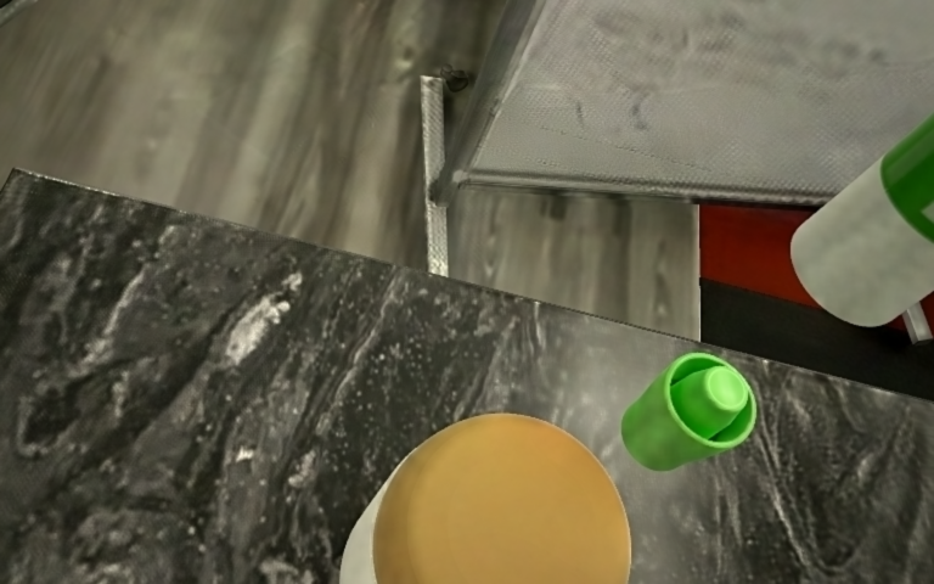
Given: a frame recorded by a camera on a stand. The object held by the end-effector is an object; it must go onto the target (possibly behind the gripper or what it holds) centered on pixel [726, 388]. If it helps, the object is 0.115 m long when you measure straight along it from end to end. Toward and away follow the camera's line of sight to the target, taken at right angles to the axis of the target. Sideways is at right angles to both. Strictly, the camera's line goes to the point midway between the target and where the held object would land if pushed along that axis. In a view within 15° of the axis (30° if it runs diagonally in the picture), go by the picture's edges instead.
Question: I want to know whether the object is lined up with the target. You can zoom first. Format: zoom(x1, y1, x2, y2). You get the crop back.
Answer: zoom(574, 140, 934, 500)
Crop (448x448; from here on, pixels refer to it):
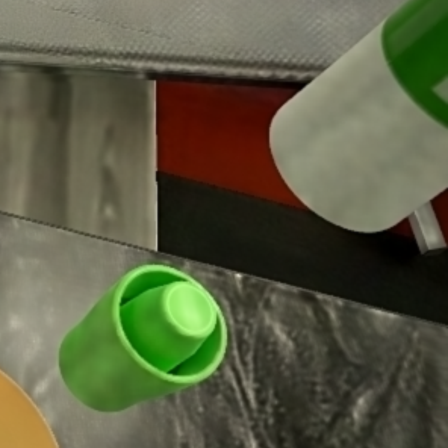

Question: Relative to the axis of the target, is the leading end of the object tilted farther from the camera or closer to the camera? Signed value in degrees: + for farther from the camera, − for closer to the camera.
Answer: -3.5

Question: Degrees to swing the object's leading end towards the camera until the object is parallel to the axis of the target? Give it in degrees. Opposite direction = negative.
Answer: -3.5

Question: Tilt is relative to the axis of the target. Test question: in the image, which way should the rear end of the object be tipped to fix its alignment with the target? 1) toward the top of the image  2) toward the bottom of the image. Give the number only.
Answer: 2

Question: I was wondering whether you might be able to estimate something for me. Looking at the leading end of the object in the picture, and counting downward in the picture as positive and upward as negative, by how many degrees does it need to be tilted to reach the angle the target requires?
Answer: -2.0°

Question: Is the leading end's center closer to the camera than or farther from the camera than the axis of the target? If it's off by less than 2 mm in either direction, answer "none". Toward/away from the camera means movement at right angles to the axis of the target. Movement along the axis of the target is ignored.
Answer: farther
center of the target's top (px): (190, 308)
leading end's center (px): (335, 166)
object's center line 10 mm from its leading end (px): (397, 118)
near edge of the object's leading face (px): (290, 194)
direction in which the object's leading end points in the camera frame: [-0.28, 0.50, 0.82]
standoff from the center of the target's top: 33 mm
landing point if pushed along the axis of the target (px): (187, 270)
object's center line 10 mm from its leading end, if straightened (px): (396, 122)
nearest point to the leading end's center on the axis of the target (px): (342, 211)
